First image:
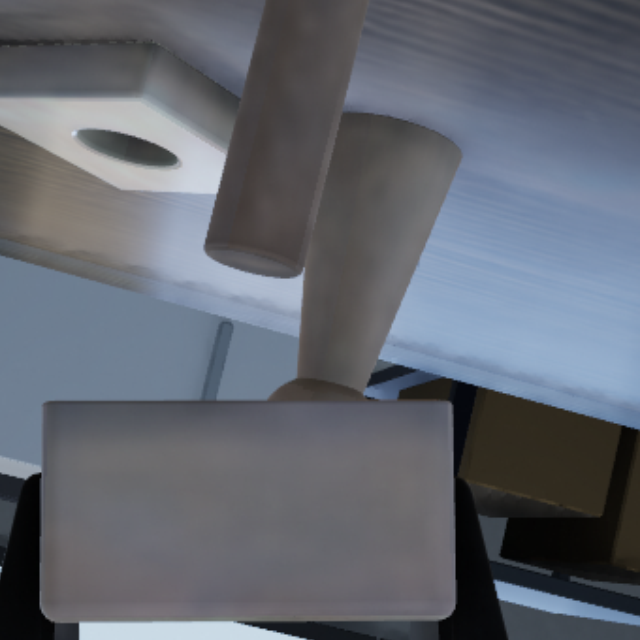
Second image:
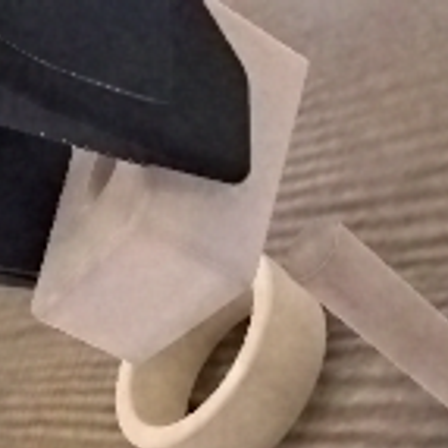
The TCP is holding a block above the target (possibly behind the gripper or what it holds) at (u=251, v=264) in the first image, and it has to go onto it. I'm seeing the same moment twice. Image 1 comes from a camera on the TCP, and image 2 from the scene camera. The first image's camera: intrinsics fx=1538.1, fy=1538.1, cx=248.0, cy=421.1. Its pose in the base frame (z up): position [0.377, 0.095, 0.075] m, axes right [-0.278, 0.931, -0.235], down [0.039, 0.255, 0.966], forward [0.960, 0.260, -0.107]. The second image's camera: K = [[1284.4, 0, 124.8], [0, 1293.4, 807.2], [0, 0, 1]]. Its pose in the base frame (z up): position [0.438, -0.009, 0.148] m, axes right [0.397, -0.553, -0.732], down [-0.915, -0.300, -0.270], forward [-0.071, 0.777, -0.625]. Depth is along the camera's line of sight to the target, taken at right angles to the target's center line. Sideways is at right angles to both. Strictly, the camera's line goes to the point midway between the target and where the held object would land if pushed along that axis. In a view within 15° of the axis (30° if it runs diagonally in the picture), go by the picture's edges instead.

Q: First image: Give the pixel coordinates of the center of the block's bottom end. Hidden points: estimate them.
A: [245, 419]

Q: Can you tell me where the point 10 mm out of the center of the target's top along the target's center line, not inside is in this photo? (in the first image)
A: [223, 378]

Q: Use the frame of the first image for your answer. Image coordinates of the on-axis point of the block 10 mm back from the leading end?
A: [246, 543]

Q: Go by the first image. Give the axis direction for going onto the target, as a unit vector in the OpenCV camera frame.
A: [0.24, -0.97, 0.11]

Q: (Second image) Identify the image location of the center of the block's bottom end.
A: [215, 226]

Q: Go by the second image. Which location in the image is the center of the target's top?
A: [310, 246]

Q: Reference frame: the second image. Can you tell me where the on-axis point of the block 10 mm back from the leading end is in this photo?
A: [145, 186]

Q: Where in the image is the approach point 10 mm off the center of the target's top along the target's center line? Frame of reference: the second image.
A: [258, 202]

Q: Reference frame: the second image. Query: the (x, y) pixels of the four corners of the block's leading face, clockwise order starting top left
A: [183, 177], [312, 54], [255, 285], [132, 373]

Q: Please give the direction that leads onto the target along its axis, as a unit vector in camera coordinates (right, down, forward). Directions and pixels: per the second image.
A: [0.73, 0.27, 0.63]

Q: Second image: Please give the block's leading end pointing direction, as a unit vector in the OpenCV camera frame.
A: [0.86, 0.28, 0.42]

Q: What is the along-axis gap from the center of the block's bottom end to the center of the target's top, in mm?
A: 13

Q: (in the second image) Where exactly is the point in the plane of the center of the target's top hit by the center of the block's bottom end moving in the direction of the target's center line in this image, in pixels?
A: [287, 284]

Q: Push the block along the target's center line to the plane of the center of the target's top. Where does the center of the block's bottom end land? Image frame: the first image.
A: [284, 260]

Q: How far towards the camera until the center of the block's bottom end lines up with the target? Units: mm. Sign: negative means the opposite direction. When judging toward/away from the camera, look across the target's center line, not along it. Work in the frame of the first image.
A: -5

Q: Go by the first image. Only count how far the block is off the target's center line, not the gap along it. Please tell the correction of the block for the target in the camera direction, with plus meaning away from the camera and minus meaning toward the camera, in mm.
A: +5 mm

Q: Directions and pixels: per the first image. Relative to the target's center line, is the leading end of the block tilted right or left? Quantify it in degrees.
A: 14 deg left

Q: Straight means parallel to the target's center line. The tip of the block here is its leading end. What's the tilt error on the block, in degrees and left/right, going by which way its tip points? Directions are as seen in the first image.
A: 14° left

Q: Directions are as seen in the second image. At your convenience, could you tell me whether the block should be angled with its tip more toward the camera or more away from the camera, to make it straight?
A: Away

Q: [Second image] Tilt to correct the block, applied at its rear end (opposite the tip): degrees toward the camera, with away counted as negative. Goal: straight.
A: 11°
